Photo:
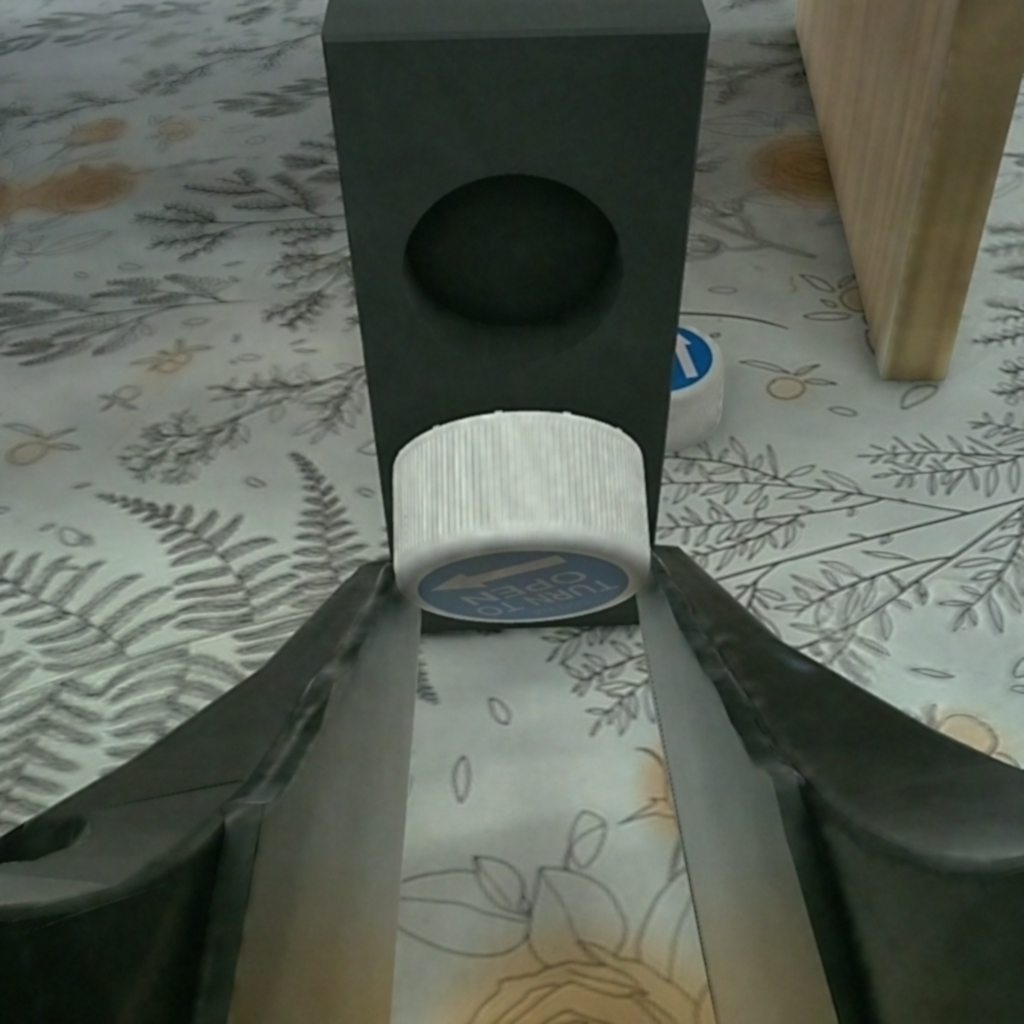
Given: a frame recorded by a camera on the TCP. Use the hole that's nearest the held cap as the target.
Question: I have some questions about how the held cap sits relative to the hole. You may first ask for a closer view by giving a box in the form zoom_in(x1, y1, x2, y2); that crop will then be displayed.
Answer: zoom_in(210, 70, 810, 670)
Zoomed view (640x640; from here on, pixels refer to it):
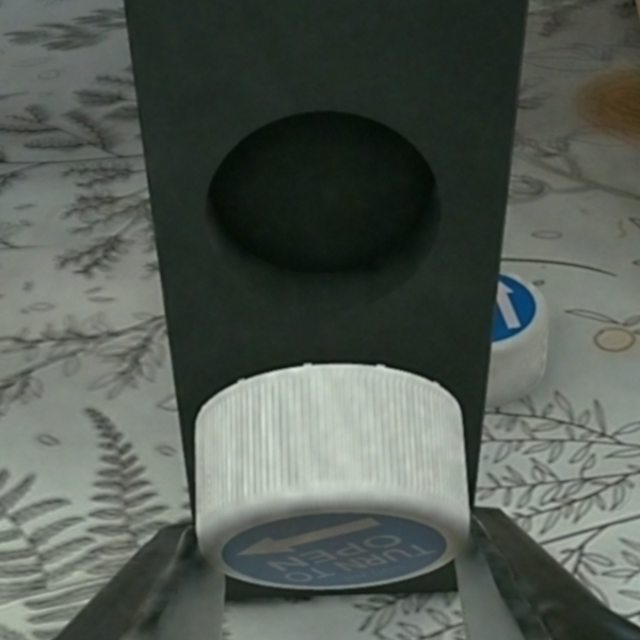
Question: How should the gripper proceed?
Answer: Tilt the held cap's back end 22.2 degrees towards the camera, pivoting on its leading end. Shift the held cap 0.0005 m right and 0.0028 m towards the camera. Then slide it straight in.
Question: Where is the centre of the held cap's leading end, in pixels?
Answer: [328, 423]
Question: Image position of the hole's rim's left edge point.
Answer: [205, 224]
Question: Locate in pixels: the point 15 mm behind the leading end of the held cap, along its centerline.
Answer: [334, 547]
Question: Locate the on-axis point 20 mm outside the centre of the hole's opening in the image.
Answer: [327, 311]
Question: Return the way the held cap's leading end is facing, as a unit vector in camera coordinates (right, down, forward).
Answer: [-0.04, -0.92, 0.38]
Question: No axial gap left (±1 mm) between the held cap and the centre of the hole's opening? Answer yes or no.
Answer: No
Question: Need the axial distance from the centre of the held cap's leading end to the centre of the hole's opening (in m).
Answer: 0.0370 m
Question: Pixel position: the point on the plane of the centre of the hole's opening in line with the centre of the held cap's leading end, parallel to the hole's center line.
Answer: [320, 236]
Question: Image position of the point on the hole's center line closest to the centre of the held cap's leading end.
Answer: [332, 404]
